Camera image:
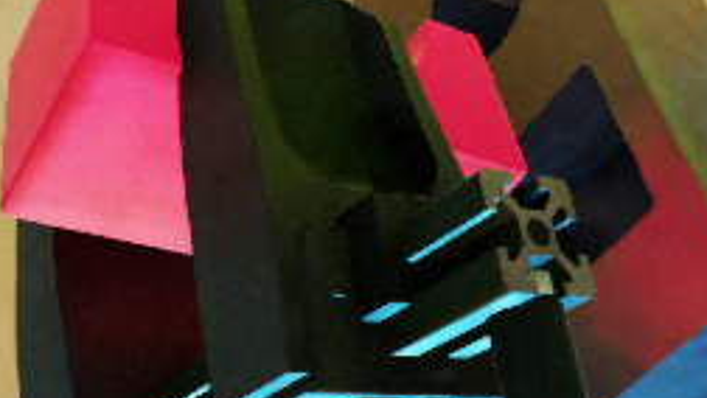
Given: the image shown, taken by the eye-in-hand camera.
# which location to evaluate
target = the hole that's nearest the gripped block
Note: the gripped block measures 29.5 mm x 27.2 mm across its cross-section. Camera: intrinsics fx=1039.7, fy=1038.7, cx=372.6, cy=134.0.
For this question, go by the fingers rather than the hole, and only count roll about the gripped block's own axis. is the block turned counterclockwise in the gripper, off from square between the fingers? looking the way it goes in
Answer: yes
